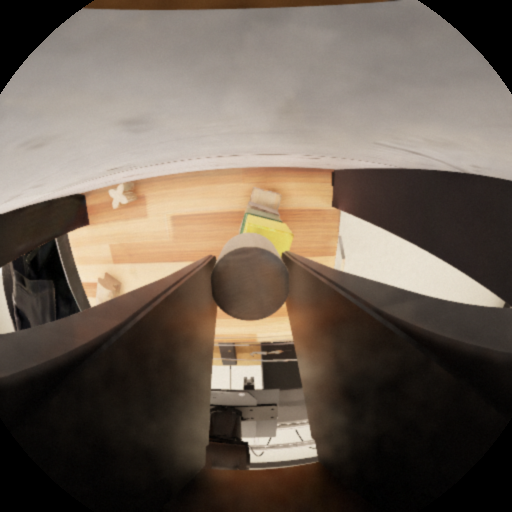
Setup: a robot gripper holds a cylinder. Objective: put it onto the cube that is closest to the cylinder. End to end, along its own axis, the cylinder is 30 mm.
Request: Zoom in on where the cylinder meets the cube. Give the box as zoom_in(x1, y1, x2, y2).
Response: zoom_in(180, 190, 320, 330)
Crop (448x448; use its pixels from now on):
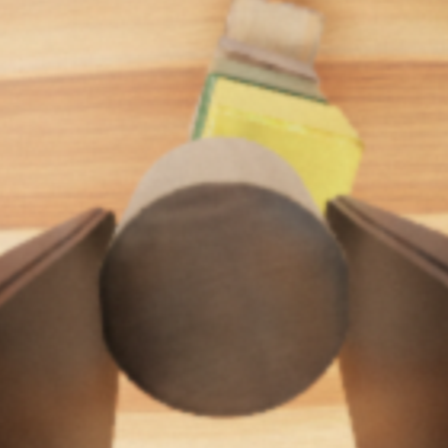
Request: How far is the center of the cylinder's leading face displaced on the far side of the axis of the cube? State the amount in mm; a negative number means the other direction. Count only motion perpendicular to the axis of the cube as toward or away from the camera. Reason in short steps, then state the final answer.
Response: Leading end at [221, 229], cube at [270, 197]
Gap along the axis ≈ 23.6 mm
Pushed straight on, it lands at [222, 179]
Its miss has a component of 22.4 px nearer to the camera
Scale that way ≈ 5.14 px/mm
Offset = 22.4 / 5.14 = 4.4 mm
So: -4.4
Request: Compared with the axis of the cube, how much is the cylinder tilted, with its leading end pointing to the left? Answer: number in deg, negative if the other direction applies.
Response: 2
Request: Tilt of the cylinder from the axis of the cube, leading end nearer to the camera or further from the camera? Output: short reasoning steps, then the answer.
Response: Leading end at [221, 229]
30 mm back along its center line: [224, 309]
If it were straight, that would be at [219, 335]
The difference has a component of 24.4 px nearer to the camera
At about 7.95 px/mm, that's 24.4 / 7.95 = 3.1 mm
Its back end leans asin(3.1 / 30) = 6° that way, so its leading end points further from the camera
So: Further
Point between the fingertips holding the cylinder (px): [213, 227]
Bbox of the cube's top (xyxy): [178, 103, 367, 282]
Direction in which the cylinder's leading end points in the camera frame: [-0.04, -0.26, 0.96]
